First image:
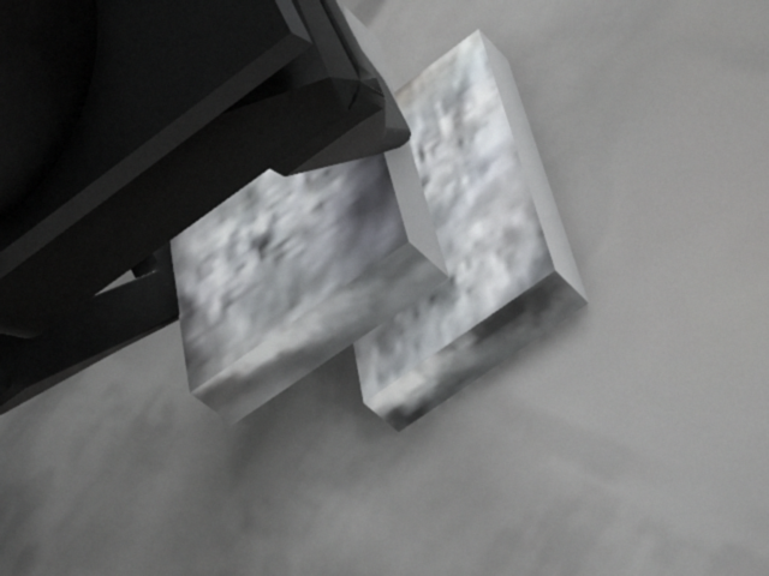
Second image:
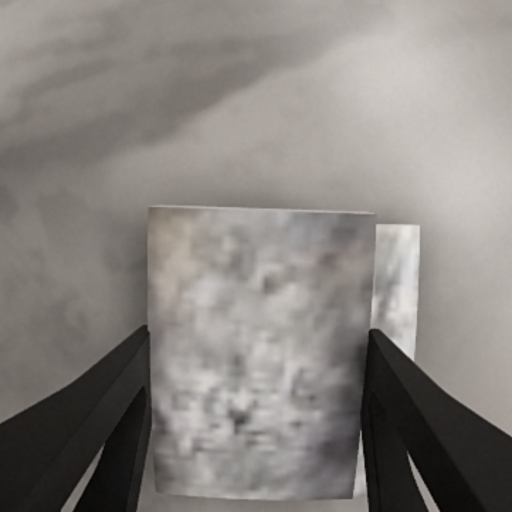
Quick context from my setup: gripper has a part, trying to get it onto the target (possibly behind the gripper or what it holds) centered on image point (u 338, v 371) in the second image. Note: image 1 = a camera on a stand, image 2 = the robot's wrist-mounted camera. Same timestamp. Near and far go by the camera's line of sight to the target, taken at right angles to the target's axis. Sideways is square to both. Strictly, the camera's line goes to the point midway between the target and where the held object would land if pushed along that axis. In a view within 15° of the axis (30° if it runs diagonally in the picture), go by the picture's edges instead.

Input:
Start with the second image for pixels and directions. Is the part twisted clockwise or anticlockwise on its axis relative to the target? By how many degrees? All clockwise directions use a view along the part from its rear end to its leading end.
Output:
0°
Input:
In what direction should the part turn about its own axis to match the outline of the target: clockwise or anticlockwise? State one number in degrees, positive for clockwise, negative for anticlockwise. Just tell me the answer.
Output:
0
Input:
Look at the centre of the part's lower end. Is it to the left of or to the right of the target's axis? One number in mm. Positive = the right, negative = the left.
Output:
-19.4
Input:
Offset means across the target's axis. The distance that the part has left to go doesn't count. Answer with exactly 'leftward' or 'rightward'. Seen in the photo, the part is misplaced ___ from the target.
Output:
leftward
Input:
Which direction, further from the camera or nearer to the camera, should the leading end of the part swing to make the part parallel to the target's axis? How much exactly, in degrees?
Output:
5° further
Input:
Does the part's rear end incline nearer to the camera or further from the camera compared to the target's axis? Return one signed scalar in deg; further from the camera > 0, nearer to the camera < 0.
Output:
+5
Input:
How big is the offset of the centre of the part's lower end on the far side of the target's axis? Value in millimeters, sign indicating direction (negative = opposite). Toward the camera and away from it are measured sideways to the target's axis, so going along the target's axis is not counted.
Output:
-11.5
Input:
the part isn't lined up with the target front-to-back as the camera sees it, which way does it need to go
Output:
back, away from the camera
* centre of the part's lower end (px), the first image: (309, 222)
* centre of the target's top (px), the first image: (424, 203)
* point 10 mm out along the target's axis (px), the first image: (392, 172)
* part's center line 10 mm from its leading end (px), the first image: (276, 194)
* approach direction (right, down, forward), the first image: [0.62, 0.56, 0.55]
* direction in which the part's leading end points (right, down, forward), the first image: [0.60, 0.51, 0.62]
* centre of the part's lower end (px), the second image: (258, 353)
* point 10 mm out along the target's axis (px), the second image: (343, 382)
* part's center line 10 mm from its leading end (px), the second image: (257, 367)
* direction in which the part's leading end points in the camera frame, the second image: [-0.01, -0.03, 1.00]
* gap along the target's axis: 7.8 mm
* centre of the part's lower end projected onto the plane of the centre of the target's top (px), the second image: (259, 346)
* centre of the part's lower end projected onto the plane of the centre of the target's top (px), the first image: (334, 245)
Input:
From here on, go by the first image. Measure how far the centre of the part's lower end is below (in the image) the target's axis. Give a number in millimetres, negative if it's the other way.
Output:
+17.8
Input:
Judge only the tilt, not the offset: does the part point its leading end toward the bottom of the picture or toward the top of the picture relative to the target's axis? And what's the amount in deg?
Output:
1° up
